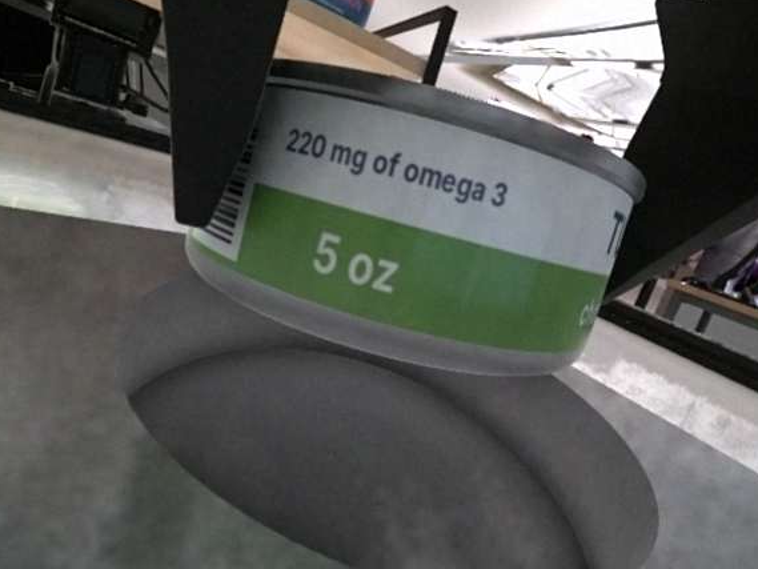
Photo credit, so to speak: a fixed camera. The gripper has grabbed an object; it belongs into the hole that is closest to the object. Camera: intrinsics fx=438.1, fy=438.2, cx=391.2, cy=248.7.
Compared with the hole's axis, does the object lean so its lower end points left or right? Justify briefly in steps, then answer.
Lower end at (383, 297)
30 mm back along its center line: (419, 165)
If it were straight, that would be at (428, 167)
The difference has a component of 9.3 px left
At about 4.67 px/mm, that's 9.3 / 4.67 = 2.0 mm
Its tail end leans asin(2.0 / 30) = 4° that way, so its lower end points right
Answer: right
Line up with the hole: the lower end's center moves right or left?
right
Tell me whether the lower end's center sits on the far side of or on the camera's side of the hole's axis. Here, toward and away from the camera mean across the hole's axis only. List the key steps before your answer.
Lower end at (383, 297), hole at (394, 361)
Gap along the axis ≈ 4.6 mm
Pushed straight in, it lands at (376, 316)
Its miss has a component of 35.7 px away from the camera
Scale that way ≈ 1.73 px/mm
Offset = 35.7 / 1.73 = 20.6 mm
Answer: far side
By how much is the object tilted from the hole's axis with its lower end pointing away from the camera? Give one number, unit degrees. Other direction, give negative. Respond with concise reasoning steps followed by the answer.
If it were straight, the object would be seen about 75° from end-on
It's seen about 78° from end-on
Its tail end leans 78 - 75 = 3° away from the camera, so its lower end points towards the camera
Answer: -3
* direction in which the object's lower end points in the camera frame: [-0.26, 0.96, 0.10]
